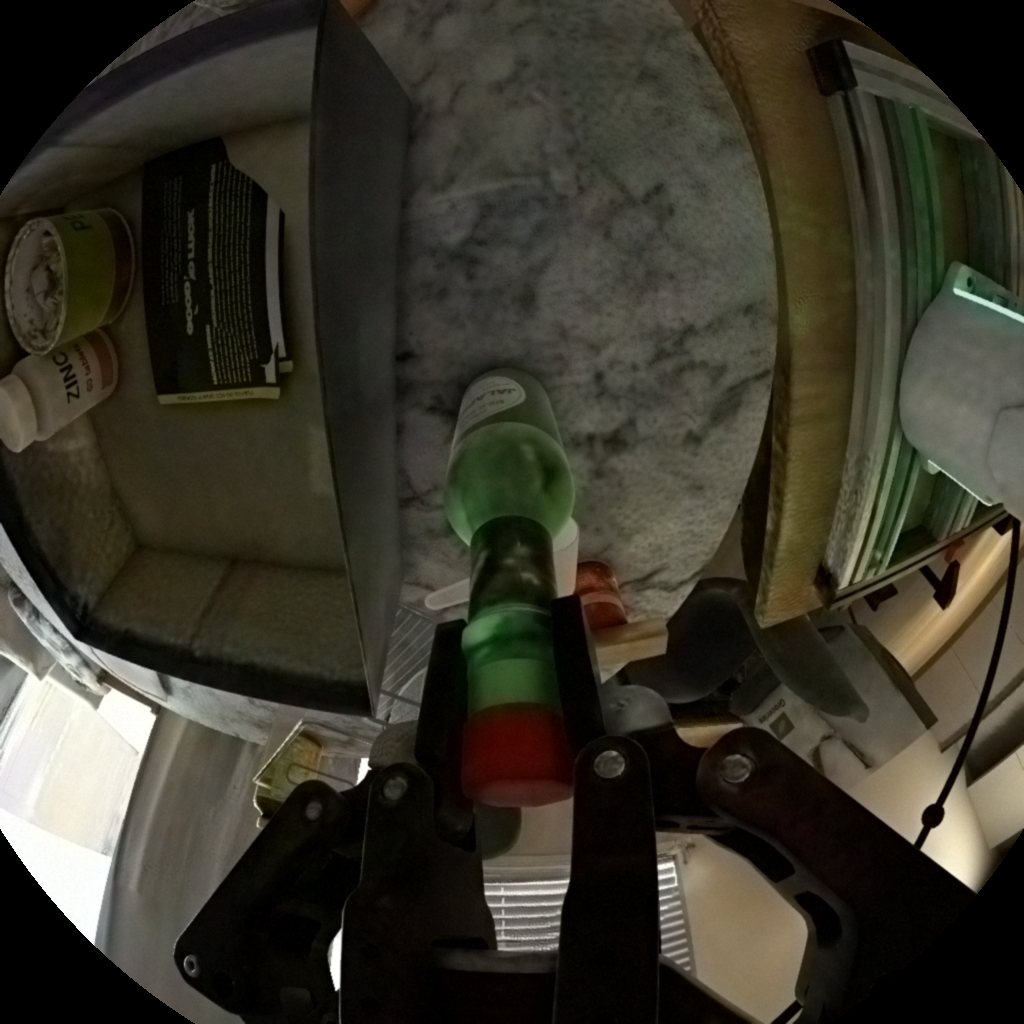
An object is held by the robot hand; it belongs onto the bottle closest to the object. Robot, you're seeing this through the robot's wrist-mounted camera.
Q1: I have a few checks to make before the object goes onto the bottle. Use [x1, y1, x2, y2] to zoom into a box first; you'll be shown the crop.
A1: [420, 620, 610, 810]
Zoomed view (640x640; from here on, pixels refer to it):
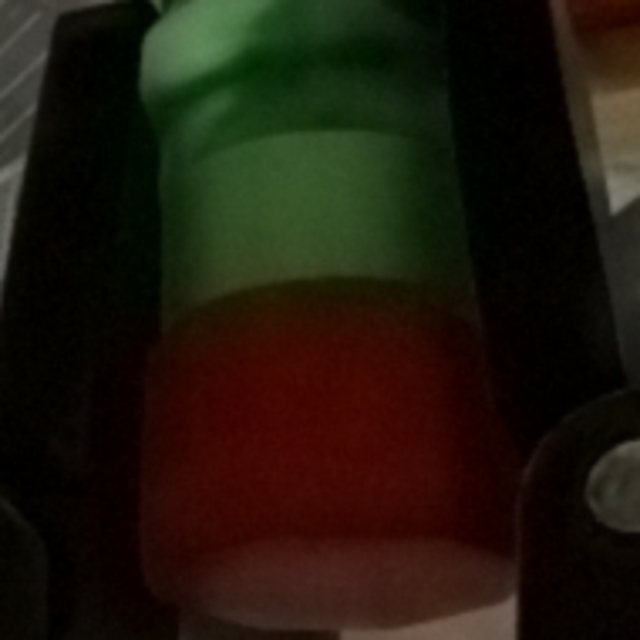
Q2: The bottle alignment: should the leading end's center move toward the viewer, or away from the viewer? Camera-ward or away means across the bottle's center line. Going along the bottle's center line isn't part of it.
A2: Away
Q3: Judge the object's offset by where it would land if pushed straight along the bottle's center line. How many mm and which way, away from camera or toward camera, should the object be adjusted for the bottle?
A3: 1.8 mm away from the camera.
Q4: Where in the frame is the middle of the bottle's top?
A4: (332, 354)
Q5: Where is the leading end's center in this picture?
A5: (336, 387)
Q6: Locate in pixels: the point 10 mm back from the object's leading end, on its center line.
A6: (341, 535)
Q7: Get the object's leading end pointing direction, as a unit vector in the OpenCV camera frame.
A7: [-0.02, -0.57, 0.82]
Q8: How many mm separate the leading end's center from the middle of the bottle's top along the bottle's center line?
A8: 3.2 mm
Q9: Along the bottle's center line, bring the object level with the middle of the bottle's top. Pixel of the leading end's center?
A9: (334, 343)
